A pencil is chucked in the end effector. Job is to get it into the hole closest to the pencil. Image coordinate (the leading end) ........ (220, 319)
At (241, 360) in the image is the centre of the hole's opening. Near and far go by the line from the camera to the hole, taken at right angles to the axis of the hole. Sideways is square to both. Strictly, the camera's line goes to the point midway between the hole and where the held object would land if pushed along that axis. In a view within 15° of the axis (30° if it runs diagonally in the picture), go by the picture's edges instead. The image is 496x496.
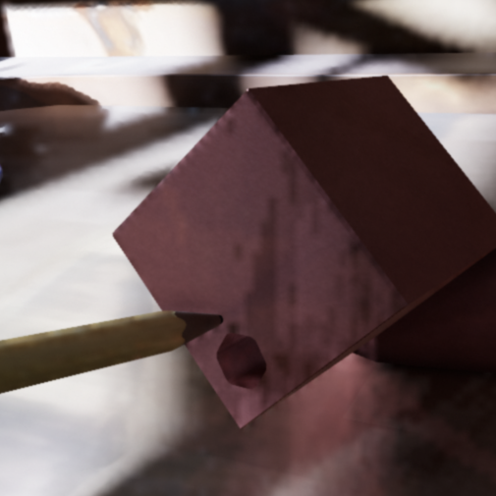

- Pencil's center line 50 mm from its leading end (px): (25, 361)
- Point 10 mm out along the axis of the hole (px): (211, 377)
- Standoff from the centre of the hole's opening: 1.6 mm
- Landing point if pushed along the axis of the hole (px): (225, 317)
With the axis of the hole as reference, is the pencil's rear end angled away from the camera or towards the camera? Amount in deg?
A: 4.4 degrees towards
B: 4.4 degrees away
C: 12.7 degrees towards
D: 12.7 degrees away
A
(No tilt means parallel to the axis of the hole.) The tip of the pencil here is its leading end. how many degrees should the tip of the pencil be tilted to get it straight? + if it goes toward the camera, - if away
+4.4°
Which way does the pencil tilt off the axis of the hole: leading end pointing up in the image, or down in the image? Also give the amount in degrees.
Down, 7.7 degrees
